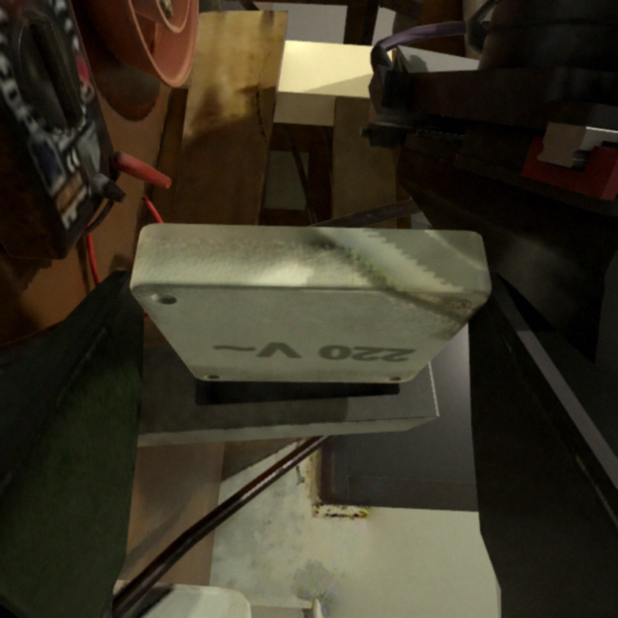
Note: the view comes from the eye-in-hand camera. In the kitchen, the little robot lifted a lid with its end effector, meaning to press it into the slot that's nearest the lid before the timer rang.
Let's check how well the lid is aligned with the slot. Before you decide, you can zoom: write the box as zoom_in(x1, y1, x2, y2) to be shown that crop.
zoom_in(150, 140, 520, 510)
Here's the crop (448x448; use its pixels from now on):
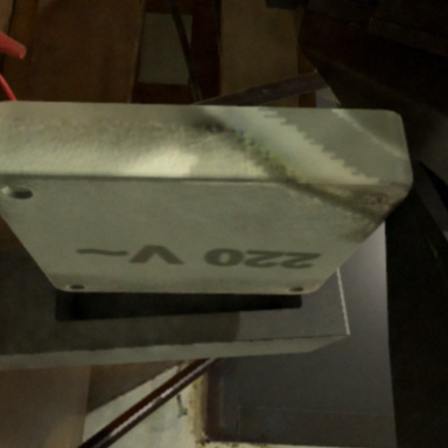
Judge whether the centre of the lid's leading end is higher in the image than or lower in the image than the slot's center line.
Higher
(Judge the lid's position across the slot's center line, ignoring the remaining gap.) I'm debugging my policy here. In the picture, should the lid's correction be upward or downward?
Downward
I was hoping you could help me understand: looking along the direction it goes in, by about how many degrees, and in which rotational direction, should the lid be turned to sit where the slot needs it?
4° counterclockwise
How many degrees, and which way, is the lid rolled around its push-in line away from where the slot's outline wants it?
4° clockwise.
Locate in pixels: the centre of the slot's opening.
x=179, y=288
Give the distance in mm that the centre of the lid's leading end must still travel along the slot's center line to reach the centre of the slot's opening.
Hard to tell when looking along the axis: about 8 to 27 mm. A look from the side would help.
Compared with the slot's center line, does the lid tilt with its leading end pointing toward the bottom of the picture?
Yes
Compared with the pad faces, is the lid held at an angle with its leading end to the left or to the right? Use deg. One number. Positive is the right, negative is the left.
-1
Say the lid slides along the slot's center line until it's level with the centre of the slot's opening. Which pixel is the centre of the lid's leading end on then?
x=185, y=280
